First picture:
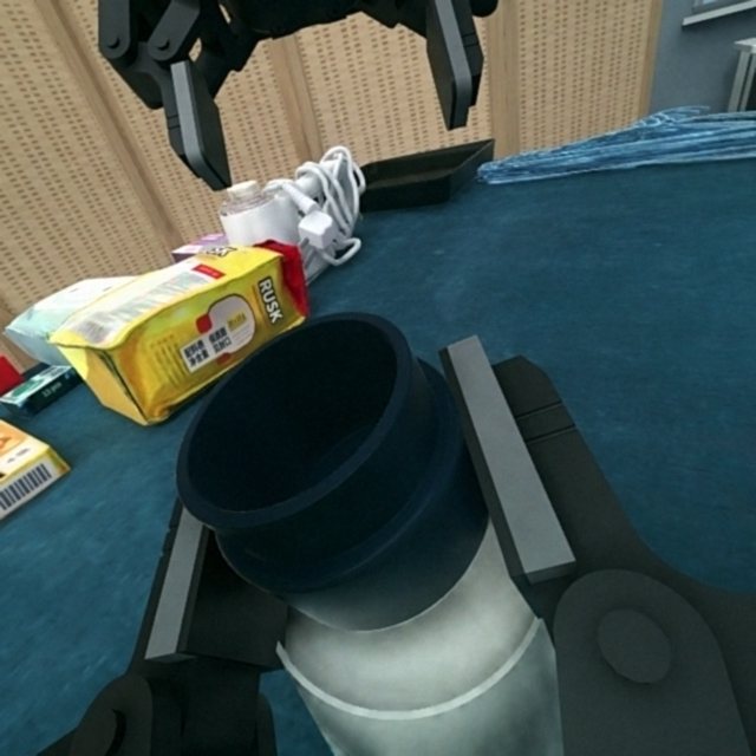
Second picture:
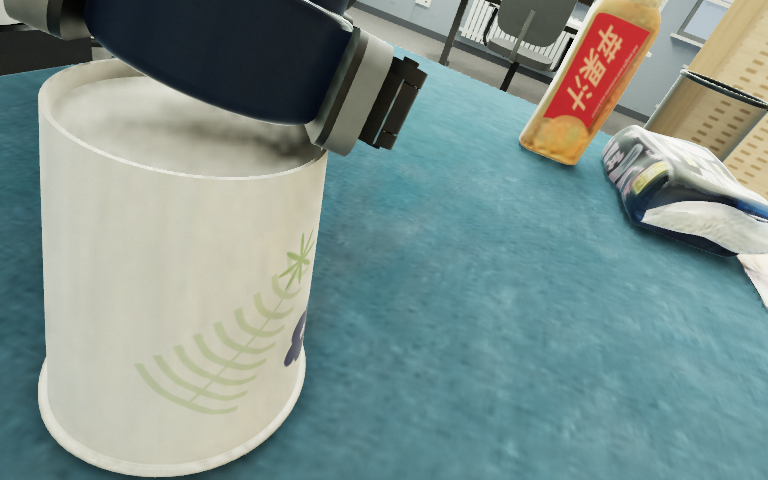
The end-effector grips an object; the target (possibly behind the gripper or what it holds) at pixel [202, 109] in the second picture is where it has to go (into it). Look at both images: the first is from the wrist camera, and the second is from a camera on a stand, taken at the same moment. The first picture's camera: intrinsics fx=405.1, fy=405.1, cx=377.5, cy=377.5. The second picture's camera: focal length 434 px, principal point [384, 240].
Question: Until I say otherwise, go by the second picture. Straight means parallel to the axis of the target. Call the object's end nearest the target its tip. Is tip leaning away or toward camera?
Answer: toward
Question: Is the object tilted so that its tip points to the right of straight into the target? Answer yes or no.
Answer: no
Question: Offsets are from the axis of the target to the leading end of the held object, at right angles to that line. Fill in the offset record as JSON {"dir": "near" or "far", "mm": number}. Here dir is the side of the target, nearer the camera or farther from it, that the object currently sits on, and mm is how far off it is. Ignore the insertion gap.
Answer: {"dir": "near", "mm": 3}
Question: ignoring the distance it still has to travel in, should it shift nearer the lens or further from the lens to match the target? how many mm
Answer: further from the lens, 3 mm
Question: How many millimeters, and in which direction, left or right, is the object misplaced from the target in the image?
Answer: 1 mm, right
